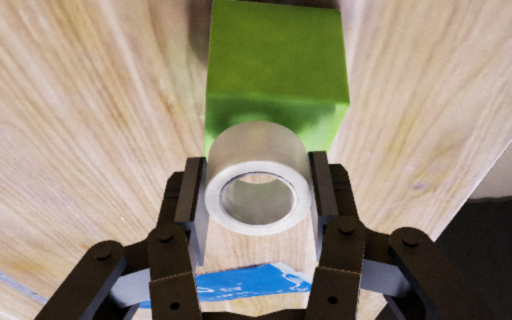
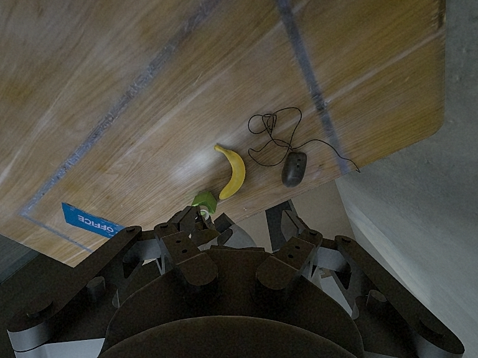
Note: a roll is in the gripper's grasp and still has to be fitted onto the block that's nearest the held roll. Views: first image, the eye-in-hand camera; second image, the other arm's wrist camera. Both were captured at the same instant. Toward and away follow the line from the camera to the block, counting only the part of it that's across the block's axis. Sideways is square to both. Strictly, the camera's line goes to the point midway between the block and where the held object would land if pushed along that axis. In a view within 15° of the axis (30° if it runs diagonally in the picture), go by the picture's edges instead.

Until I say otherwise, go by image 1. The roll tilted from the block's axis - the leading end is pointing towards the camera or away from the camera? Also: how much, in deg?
away, 20°

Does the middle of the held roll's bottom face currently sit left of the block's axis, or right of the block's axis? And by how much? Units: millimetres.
left, 5.1 mm

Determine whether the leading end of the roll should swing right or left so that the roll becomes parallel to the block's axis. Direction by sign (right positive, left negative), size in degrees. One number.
1

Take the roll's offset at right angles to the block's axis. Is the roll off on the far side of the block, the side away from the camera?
No

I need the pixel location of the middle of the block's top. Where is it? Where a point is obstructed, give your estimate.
x=270, y=138

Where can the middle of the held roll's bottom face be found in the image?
x=257, y=159

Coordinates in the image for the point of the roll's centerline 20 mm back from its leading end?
x=258, y=195

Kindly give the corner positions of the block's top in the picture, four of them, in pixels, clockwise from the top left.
x=205, y=94, x=352, y=105, x=320, y=172, x=203, y=165

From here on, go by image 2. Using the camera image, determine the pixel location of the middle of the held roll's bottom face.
x=201, y=211

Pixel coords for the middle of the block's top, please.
x=202, y=209

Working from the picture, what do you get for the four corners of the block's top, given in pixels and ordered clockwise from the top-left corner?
x=190, y=206, x=205, y=200, x=215, y=213, x=200, y=218

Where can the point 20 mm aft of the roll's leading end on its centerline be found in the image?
x=201, y=215

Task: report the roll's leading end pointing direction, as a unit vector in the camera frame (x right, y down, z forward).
[-0.27, -0.36, 0.89]

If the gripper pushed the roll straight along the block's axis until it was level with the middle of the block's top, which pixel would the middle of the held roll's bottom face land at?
x=202, y=208

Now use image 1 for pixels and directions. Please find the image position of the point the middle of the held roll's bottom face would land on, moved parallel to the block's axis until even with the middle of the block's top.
x=257, y=135
